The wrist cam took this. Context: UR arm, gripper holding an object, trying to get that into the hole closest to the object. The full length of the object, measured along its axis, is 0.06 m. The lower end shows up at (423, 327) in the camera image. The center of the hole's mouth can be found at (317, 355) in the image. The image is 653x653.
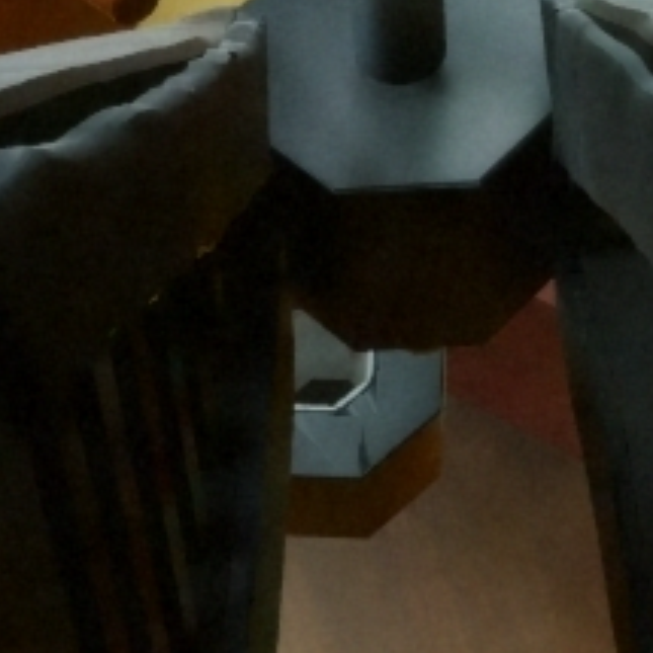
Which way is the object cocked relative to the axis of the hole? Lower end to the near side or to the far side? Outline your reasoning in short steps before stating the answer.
If it were straight, the object would be seen about 24° from end-on
It's seen about 31° from end-on
Its tail end leans 31 - 24 = 7° to the far side, so its lower end points to the near side
Final answer: near side

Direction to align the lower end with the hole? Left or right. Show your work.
Lower end at (423, 327), hole at (317, 355)
Gap along the axis ≈ 10.2 mm
Pushed straight in, it lands at (424, 380)
Its miss has a component of 103.8 px right
Scale that way ≈ 12.92 px/mm
Offset = 103.8 / 12.92 = 8.0 mm
Final answer: left

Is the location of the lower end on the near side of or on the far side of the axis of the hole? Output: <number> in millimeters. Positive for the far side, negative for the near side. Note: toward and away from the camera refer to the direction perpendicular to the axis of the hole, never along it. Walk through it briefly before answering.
Lower end at (423, 327), hole at (317, 355)
Gap along the axis ≈ 10.2 mm
Pushed straight in, it lands at (424, 380)
Its miss has a component of 37.4 px to the near side
Scale that way ≈ 11.92 px/mm
Offset = 37.4 / 11.92 = 3.1 mm
Final answer: -3.1
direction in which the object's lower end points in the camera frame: [0.01, 0.54, 0.84]
